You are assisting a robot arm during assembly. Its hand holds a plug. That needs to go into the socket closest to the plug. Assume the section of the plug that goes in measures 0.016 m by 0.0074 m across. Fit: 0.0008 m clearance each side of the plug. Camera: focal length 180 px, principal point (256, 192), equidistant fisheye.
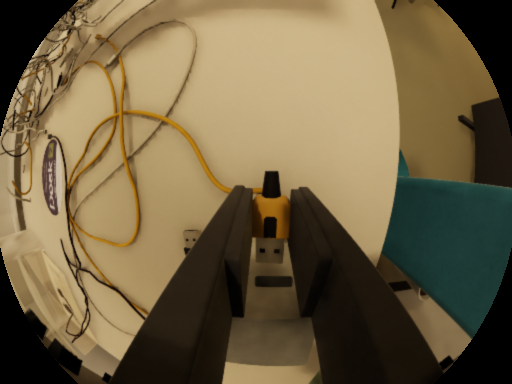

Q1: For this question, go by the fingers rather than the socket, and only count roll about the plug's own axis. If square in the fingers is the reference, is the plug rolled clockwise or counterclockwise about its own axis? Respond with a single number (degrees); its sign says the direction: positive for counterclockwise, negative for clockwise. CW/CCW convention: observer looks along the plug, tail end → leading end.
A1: -6
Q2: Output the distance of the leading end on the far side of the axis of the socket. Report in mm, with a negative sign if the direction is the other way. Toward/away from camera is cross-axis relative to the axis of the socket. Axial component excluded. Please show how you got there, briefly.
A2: Leading end at (269, 260), socket at (273, 281)
Gap along the axis ≈ 9.4 mm
Pushed straight in, it lands at (269, 277)
Its miss has a component of 3.6 px away from the camera
Scale that way ≈ 1.2 px/mm
Offset = 3.6 / 1.2 = 3.0 mm
Answer: 3.0
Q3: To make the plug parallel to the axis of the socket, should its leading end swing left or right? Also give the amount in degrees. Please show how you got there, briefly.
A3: Leading end at (269, 260)
30 mm back along its center line: (271, 194)
If it were straight, that would be at (269, 193)
The difference has a component of 2.2 px right
At about 2.51 px/mm, that's 2.2 / 2.51 = 0.9 mm
Its tail end leans asin(0.9 / 30) = 2° that way, so its leading end points left
Answer: Right, 2°
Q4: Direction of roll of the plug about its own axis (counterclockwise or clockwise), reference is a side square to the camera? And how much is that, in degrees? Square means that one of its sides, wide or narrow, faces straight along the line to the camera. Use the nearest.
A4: Clockwise, 3°
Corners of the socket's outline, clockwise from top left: (255, 275), (292, 276), (294, 287), (252, 286)
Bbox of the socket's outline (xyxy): [252, 275, 294, 287]
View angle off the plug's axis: 59°
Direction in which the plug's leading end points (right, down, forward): [0.00, 0.99, 0.17]
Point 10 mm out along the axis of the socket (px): (274, 262)
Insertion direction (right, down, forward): [0.02, 0.99, 0.11]
